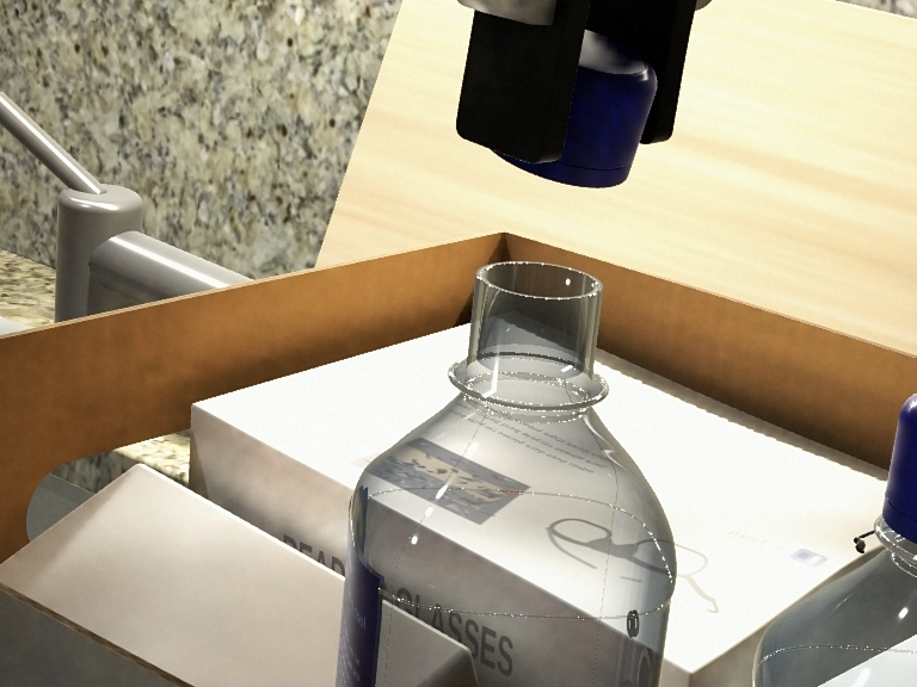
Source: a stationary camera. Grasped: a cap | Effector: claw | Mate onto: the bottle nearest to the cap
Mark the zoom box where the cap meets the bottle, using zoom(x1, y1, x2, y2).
zoom(330, 0, 780, 450)
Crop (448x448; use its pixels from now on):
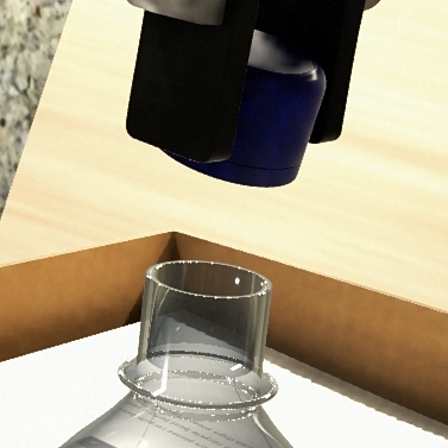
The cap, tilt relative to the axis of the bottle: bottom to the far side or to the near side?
Far side
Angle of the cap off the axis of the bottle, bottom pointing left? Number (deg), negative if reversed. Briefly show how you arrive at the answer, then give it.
Bottom at [222, 152]
20 mm back along its center line: [253, 59]
If it were straight, that would be at [234, 52]
The difference has a component of 20.0 px right
At about 5.18 px/mm, that's 20.0 / 5.18 = 3.9 mm
Its tail end leans asin(3.9 / 20) = 11° that way, so its bottom points left
Final answer: 11
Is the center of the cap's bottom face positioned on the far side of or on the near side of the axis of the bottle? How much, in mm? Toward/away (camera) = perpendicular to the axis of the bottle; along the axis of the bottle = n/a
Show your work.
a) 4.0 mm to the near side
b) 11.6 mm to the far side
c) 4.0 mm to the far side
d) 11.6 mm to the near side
Bottom at [222, 152], bottle at [208, 279]
Gap along the axis ≈ 24.9 mm
Pushed straight on, it lands at [209, 273]
Its miss has a component of 5.8 px to the far side
Scale that way ≈ 1.44 px/mm
Offset = 5.8 / 1.44 = 4.0 mm
Final answer: c
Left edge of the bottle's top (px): [144, 272]
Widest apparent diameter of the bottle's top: 128 px
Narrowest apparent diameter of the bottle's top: 37 px
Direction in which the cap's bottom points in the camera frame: [-0.28, 0.86, 0.42]
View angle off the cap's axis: 70°
